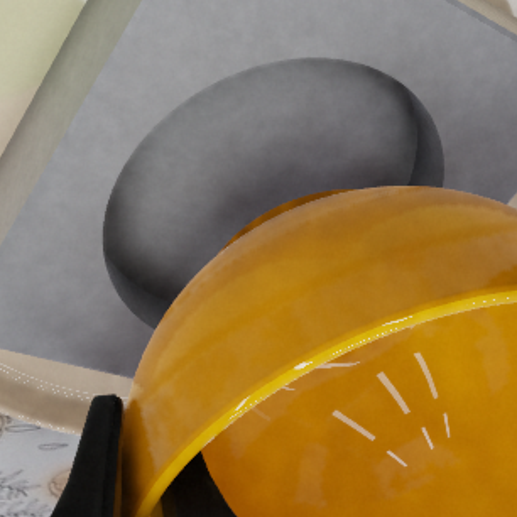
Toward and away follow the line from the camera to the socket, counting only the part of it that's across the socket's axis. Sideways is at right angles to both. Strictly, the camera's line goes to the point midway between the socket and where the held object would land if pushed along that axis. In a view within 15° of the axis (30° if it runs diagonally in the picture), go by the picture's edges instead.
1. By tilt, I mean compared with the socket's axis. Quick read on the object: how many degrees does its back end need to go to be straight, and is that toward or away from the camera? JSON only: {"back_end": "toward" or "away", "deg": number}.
{"back_end": "toward", "deg": 5}
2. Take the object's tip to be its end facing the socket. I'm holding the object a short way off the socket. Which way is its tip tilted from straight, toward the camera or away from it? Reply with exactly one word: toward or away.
toward
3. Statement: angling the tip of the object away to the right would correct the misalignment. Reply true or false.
false
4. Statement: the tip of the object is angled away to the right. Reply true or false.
true
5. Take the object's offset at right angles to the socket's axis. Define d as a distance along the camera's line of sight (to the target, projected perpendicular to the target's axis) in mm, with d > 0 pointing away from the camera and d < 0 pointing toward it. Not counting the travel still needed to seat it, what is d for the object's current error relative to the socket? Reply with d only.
6.1
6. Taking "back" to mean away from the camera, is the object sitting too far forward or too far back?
too far back
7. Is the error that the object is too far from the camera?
Yes
